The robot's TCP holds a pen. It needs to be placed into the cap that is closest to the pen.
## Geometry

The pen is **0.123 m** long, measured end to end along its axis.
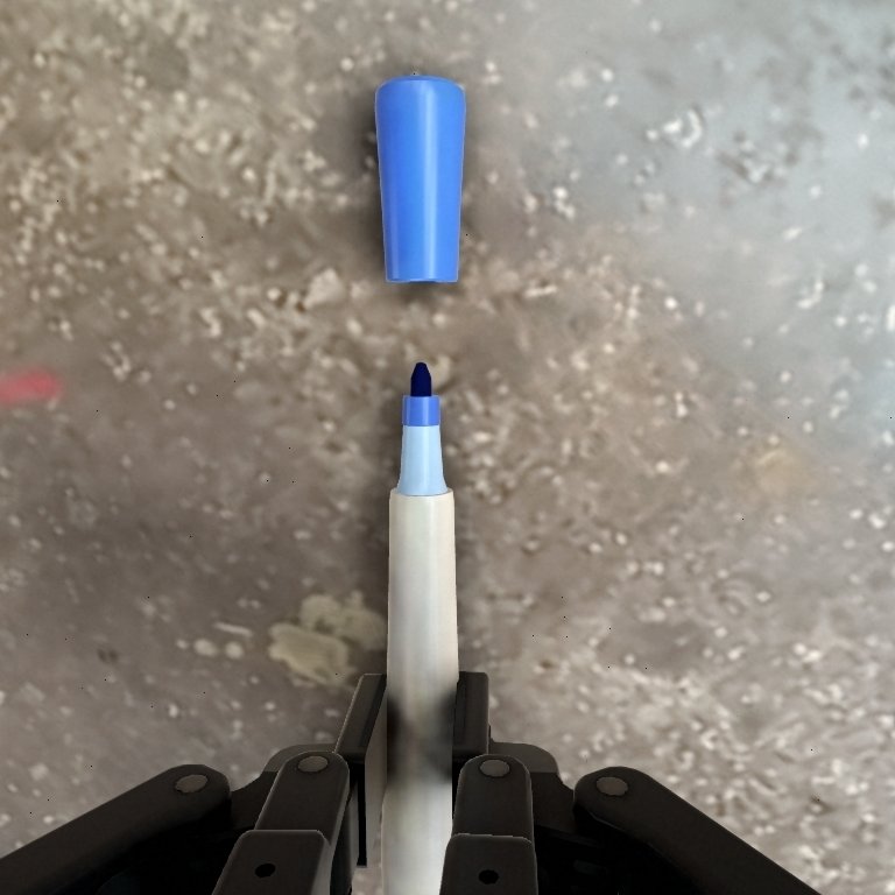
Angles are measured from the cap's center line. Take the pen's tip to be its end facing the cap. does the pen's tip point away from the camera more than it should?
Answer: yes
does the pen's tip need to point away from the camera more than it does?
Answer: no
